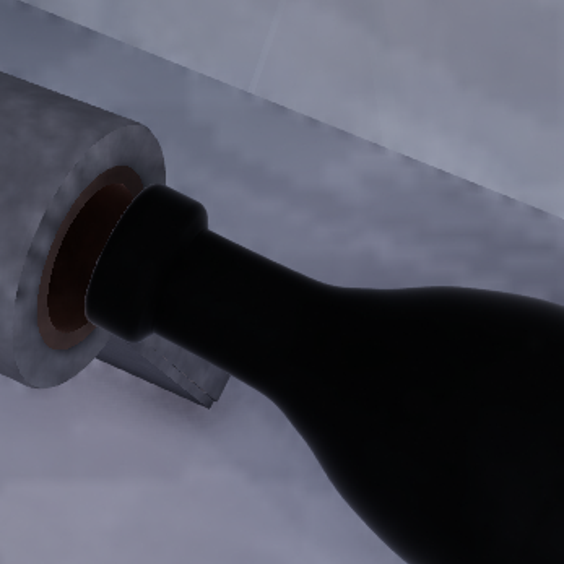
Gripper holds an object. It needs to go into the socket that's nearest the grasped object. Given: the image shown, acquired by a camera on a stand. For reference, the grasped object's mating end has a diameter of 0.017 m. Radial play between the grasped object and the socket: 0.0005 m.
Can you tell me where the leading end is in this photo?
[118, 249]
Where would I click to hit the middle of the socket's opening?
[92, 258]
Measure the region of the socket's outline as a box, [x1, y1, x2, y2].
[47, 183, 134, 333]
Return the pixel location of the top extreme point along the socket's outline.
[123, 184]
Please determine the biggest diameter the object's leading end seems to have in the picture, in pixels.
156
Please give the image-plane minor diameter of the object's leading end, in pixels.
32
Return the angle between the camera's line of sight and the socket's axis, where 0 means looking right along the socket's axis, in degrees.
65
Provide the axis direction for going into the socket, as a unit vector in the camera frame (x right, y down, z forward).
[-0.80, -0.36, 0.48]
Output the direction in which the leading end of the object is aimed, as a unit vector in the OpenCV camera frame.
[-0.85, -0.45, 0.28]
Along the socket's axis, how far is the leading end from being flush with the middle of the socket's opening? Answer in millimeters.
4 mm
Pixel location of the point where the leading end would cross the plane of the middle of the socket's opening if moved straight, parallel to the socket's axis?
[85, 235]
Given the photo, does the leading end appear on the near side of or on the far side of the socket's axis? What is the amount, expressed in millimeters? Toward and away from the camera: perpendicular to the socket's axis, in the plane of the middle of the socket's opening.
4 mm to the near side
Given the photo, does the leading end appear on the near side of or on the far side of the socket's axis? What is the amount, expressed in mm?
4 mm to the near side
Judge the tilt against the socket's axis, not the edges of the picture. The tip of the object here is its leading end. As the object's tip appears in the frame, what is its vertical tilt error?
Tip tilted up
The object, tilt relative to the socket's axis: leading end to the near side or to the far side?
near side
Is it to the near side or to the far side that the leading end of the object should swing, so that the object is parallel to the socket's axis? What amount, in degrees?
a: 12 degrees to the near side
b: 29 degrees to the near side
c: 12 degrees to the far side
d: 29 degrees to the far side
c
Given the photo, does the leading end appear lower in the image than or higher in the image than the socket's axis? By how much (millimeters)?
2 mm higher
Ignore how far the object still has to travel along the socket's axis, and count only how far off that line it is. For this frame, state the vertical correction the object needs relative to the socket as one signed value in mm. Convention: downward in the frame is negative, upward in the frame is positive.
-2 mm
